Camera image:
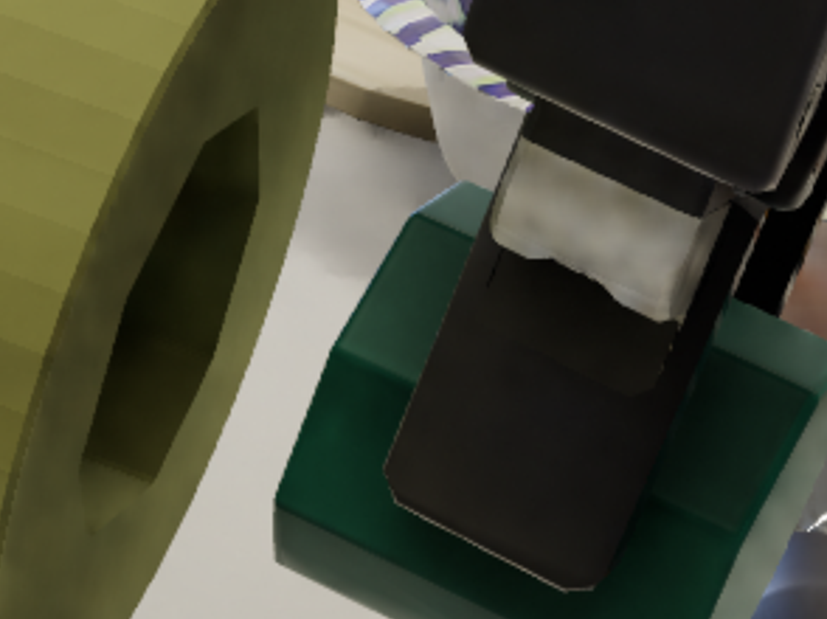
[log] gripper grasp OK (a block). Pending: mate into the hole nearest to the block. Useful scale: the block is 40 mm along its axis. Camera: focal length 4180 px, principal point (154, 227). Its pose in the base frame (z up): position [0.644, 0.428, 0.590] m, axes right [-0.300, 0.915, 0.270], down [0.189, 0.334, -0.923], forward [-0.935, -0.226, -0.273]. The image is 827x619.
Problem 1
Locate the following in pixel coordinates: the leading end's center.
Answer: (362, 373)
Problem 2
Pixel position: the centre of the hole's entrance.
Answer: (172, 328)
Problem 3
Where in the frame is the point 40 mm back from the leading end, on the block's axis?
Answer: (759, 562)
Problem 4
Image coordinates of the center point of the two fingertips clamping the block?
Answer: (550, 498)
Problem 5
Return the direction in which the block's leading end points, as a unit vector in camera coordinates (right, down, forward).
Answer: [-0.88, -0.41, 0.24]
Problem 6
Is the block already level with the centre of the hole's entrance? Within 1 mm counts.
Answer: no
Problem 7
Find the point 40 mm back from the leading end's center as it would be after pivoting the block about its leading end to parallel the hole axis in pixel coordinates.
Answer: (774, 526)
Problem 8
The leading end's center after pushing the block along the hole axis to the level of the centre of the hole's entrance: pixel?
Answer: (179, 306)
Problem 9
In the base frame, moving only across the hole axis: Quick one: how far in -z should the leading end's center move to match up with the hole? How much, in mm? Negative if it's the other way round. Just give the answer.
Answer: 2.2
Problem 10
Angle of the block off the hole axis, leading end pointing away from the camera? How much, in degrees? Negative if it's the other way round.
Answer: 1
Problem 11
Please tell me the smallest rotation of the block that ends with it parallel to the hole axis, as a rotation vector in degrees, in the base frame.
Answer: [4, 0, 2]
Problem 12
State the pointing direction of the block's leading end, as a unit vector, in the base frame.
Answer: [-0.04, -1.00, 0.08]
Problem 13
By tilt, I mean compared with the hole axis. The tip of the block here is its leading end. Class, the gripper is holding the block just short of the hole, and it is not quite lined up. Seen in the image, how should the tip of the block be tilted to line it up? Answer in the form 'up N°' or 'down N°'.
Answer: down 5°
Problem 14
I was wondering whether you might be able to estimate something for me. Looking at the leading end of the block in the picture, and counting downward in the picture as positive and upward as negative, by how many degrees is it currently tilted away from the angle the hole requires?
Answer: -5°
